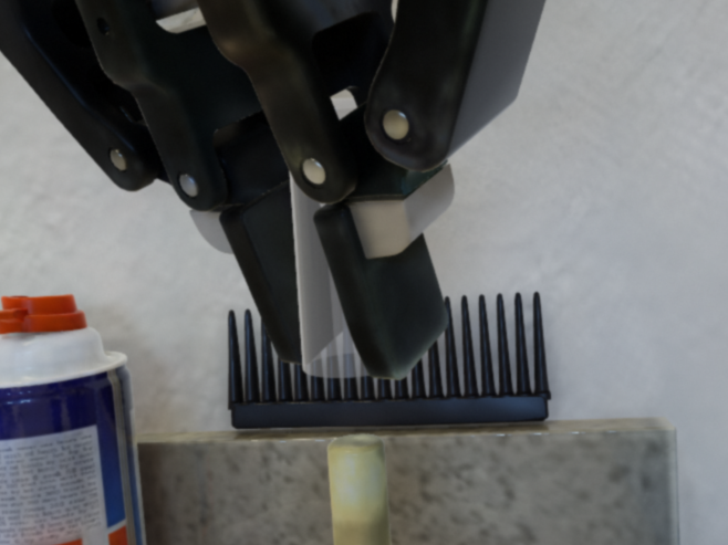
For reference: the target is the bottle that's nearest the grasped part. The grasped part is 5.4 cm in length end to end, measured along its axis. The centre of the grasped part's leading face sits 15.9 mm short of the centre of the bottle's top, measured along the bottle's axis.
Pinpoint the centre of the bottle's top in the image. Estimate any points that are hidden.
[355, 441]

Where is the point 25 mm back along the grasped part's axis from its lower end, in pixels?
[344, 247]

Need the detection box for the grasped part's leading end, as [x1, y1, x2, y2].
[303, 352, 403, 378]

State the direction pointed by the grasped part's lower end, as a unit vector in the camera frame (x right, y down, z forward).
[0.07, 0.99, 0.13]

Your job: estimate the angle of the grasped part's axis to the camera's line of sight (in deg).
76.0°

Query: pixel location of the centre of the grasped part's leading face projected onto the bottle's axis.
[350, 367]

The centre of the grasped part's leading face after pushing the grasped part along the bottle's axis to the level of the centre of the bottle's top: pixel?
[358, 437]

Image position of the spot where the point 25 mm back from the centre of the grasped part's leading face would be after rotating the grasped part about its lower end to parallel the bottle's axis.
[345, 247]

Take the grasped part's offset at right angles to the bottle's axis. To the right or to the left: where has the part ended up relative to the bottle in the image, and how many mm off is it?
To the right, 0.7 mm

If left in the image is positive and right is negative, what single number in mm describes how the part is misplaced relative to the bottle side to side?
-0.7 mm

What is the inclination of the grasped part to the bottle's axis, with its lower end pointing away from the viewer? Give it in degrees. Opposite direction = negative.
2.9

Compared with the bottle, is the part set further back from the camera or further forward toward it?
Further back

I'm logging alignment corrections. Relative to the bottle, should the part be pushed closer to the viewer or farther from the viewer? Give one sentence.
It should be pushed closer to the viewer.
